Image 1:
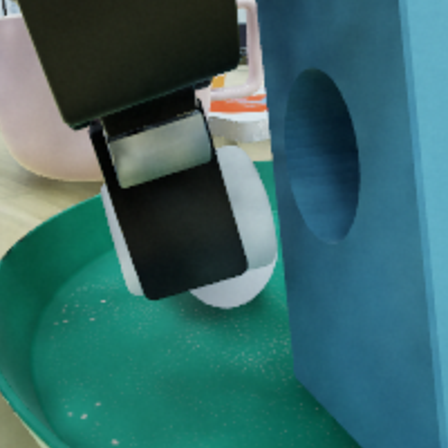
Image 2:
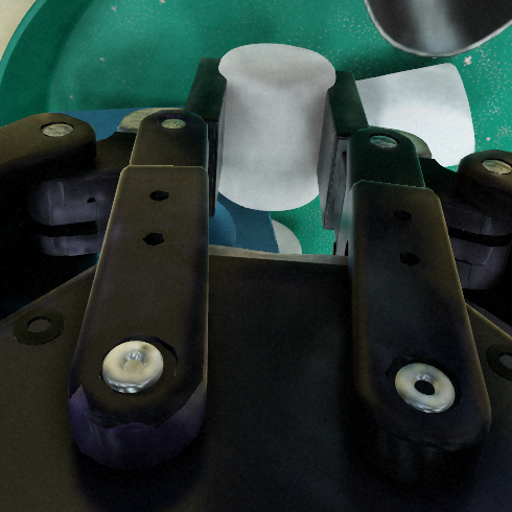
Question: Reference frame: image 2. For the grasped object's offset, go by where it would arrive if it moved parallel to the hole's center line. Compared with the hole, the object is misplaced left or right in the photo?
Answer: Right
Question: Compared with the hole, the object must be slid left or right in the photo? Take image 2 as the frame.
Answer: Left
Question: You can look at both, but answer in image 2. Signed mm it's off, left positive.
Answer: -23.0 mm
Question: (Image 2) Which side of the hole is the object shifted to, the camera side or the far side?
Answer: The far side, 14.3 mm.
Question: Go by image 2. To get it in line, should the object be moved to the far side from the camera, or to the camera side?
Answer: To the camera side, 14.3 mm.
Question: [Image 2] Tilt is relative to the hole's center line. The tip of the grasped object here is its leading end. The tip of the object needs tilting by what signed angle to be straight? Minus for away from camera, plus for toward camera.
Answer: -9°
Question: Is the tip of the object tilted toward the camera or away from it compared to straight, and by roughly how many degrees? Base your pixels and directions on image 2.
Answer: Toward the camera, 9°
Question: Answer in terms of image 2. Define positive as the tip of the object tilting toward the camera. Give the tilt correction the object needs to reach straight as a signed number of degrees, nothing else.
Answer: -9
